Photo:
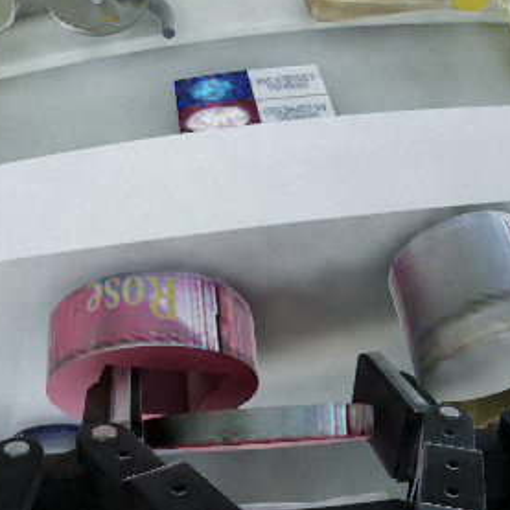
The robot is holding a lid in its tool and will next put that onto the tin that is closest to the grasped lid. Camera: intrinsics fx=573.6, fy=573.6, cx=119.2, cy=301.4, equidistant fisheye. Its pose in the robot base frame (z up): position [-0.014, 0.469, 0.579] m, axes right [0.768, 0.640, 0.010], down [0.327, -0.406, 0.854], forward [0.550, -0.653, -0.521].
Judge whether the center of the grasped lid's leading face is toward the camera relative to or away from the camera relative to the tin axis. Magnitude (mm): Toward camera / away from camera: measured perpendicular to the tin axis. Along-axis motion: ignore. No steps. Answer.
toward, 8 mm
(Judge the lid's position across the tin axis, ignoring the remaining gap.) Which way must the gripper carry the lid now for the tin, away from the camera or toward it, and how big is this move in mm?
Away from the camera, 8 mm.
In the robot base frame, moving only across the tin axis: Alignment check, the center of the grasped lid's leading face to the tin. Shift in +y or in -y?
-y
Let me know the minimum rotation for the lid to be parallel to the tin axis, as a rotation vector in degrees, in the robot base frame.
[-12, -10, 0]
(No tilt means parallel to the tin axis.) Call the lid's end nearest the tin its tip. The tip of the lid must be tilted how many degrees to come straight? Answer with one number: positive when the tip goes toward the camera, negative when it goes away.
-15°
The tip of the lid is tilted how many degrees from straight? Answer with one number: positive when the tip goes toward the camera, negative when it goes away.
+15°
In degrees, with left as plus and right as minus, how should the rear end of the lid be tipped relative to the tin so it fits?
-2°
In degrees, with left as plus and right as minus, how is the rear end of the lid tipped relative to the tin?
+2°
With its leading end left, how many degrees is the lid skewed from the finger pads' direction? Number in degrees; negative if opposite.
0
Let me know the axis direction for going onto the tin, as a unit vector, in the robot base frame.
[0.00, 0.00, -1.00]
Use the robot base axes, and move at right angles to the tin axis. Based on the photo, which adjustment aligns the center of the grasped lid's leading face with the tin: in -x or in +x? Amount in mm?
-x, 14 mm
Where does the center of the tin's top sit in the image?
(152, 393)
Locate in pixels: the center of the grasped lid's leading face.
(257, 417)
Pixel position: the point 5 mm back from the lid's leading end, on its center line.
(258, 435)
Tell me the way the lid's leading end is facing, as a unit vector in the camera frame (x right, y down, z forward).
[-0.01, -0.96, 0.28]
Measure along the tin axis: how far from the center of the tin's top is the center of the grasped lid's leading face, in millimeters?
13 mm
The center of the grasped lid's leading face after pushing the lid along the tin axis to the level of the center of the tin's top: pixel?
(252, 374)
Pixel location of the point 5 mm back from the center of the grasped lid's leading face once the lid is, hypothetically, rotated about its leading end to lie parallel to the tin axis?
(259, 434)
